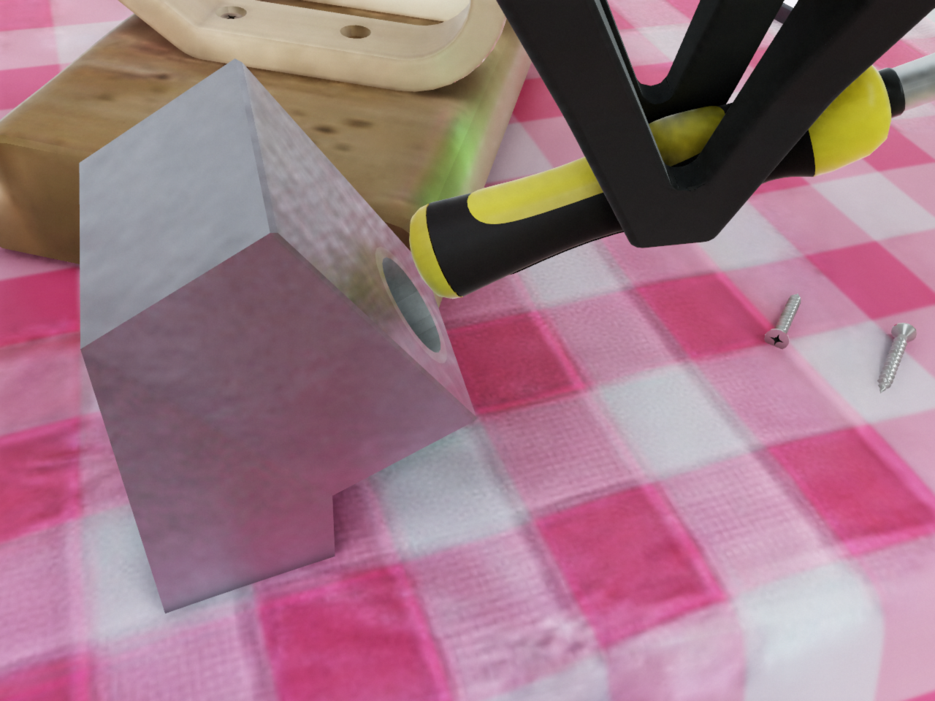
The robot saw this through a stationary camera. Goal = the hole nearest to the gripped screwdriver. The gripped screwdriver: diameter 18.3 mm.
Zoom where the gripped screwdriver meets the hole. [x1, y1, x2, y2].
[290, 70, 700, 480]
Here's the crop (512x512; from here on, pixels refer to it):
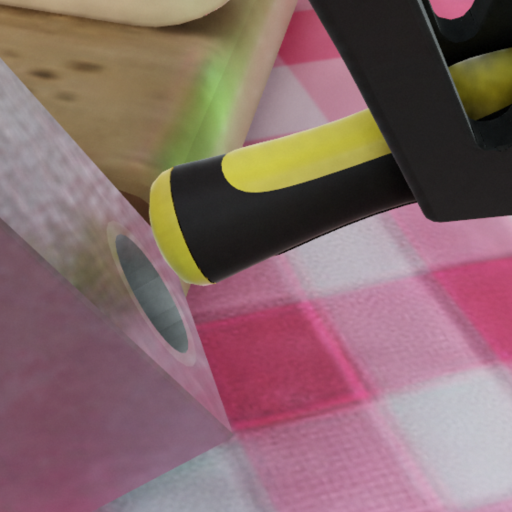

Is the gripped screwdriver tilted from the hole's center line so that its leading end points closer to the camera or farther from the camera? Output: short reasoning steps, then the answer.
If it were straight, the gripped screwdriver would be seen about 79° from end-on
It's seen about 74° from end-on
Its back end leans 79 - 74 = 5° closer to the camera, so its leading end points farther from the camera
=> Farther

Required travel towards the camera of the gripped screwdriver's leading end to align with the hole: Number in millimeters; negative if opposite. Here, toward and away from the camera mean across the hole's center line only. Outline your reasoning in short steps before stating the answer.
Leading end at (164, 236), hole at (152, 293)
Gap along the axis ≈ 4.4 mm
Pushed straight in, it lands at (139, 250)
Its miss has a component of 10.2 px farther from the camera
Scale that way ≈ 1.54 px/mm
Offset = 10.2 / 1.54 = 6.6 mm
=> +6.6
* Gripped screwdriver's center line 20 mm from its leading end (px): (288, 191)
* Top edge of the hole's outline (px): (118, 233)
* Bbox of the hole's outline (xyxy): [115, 233, 188, 353]
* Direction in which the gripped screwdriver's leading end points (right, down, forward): [-0.92, 0.29, 0.26]
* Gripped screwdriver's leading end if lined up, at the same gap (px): (178, 278)
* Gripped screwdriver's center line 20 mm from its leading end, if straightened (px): (280, 168)
